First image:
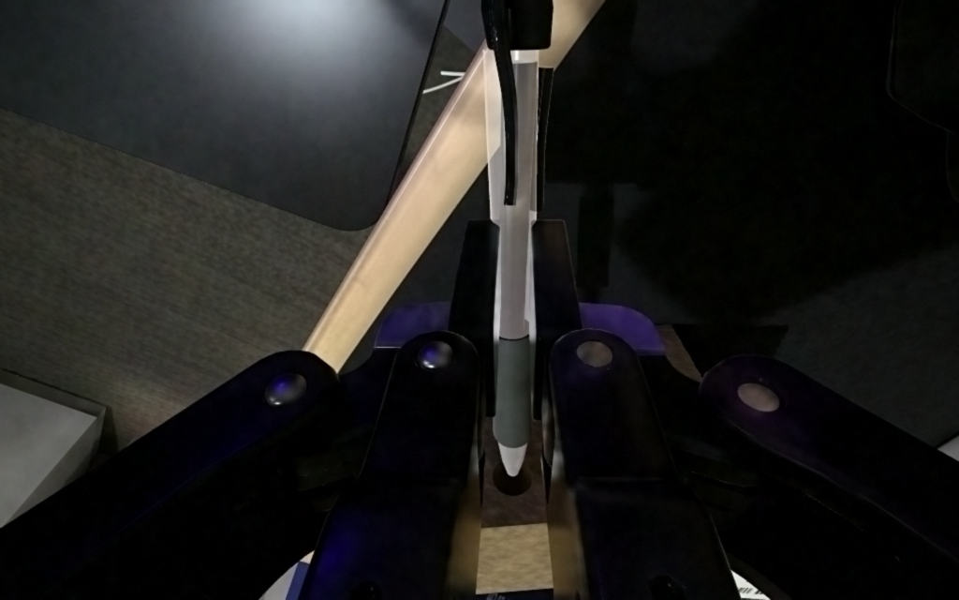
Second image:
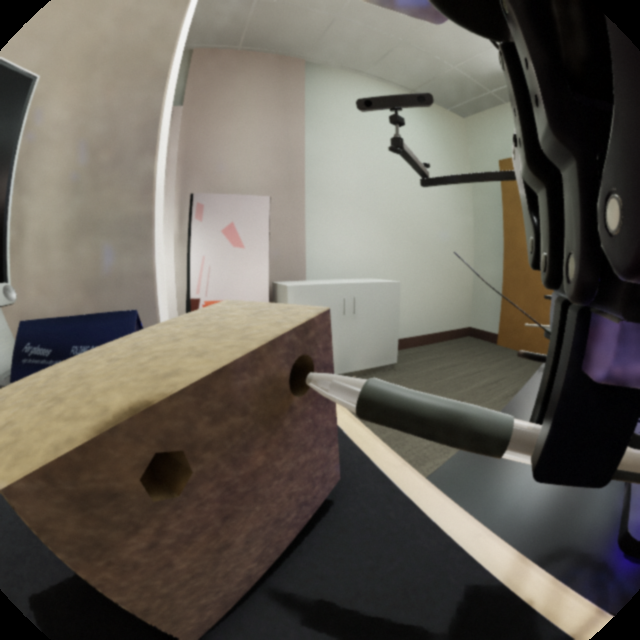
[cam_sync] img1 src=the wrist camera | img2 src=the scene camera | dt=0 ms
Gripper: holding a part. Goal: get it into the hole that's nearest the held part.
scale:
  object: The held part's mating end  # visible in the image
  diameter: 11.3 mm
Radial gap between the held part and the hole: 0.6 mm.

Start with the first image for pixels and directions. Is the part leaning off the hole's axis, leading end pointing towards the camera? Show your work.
If it were straight, the part would be seen about 30° from end-on
It's seen about 37° from end-on
Its back end leans 37 - 30 = 7° away from the camera, so its leading end points towards the camera
=> Yes
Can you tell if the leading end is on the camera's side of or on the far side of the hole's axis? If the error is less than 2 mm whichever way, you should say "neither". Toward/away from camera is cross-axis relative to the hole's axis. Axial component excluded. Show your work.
The first image: leading end at x=512, y=471, hole at x=512, y=476
The second image: leading end at x=309, y=378, hole at x=302, y=375
Let g be the gap along the axis, d the offset away from the first image's camera, and s the offset to the right in the first image
s ≈ 0.0 mm
In the first image it looks 1.4 mm out along the axis: 0.49 g + 0.87 d = 1.4
In the second image it looks 2.1 mm out along the axis: 0.85 g + 0.24 d - 0.48 s = 2.1
Solving: g = 2.4 mm, d = 0.3 mm
=> neither
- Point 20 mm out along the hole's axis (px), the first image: x=512, y=439
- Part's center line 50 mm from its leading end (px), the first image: x=513, y=344
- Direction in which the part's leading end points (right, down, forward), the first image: [0.04, 0.84, 0.54]
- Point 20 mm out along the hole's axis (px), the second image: x=367, y=390
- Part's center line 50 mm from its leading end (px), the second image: x=487, y=433
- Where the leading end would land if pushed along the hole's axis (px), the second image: x=302, y=376
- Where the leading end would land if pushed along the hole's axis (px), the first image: x=512, y=475
